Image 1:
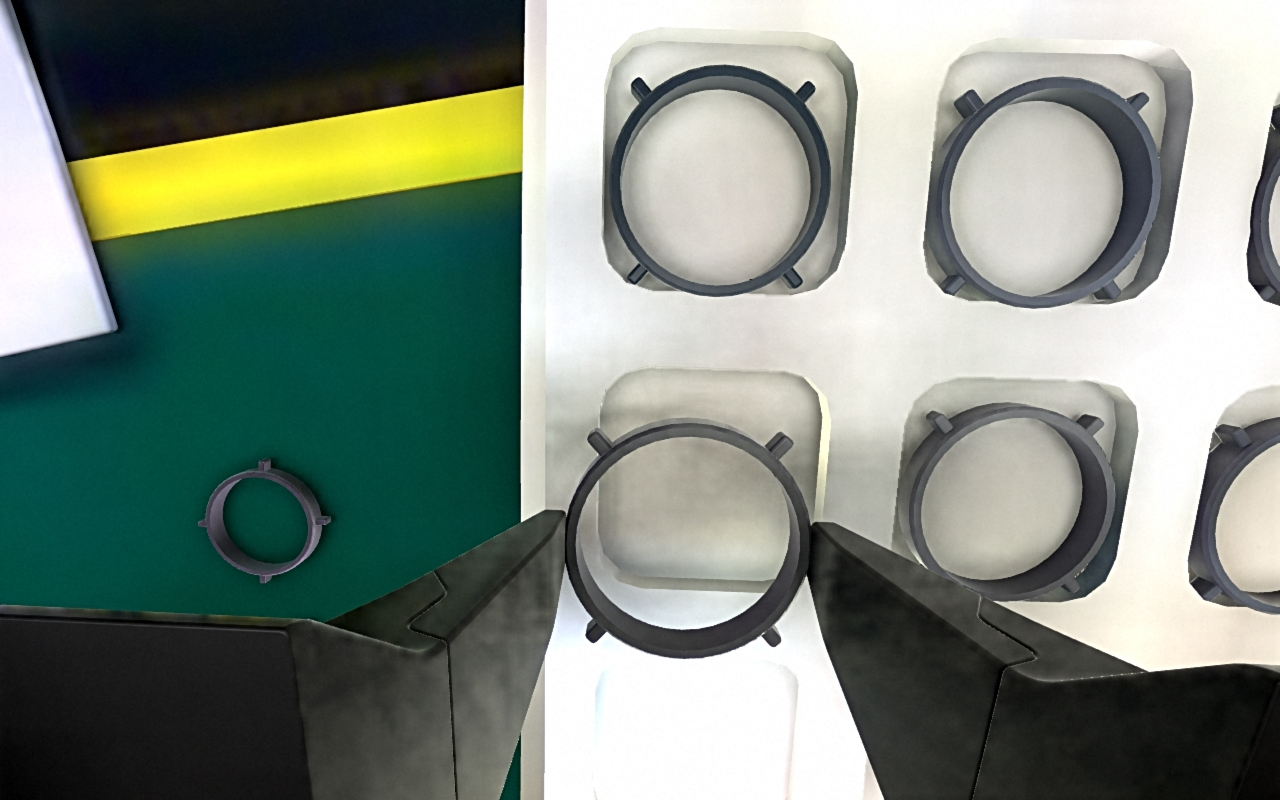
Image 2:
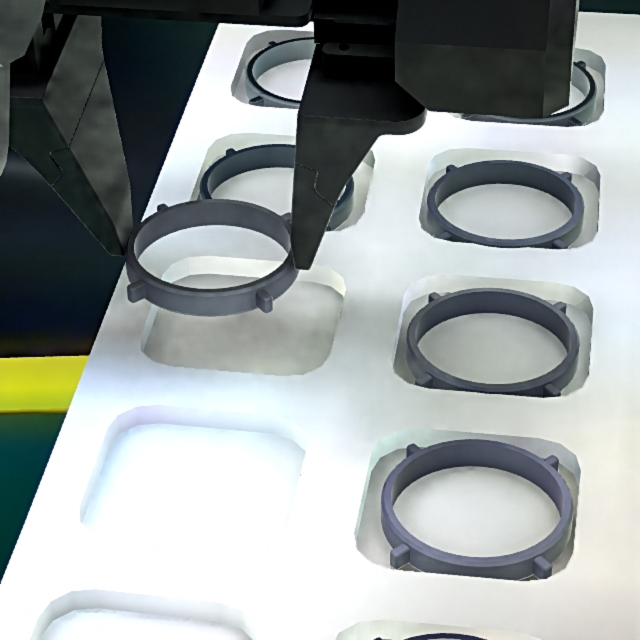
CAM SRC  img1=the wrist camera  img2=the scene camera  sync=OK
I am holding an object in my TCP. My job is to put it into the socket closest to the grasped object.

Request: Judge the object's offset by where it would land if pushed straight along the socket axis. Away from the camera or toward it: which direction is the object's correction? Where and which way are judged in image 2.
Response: Away from the camera.
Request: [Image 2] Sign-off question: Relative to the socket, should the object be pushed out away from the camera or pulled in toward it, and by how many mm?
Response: Out away from the camera, 3.3 mm
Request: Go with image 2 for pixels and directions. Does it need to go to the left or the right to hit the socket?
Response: right
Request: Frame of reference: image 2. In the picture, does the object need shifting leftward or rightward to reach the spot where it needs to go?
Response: It needs shifting rightward.
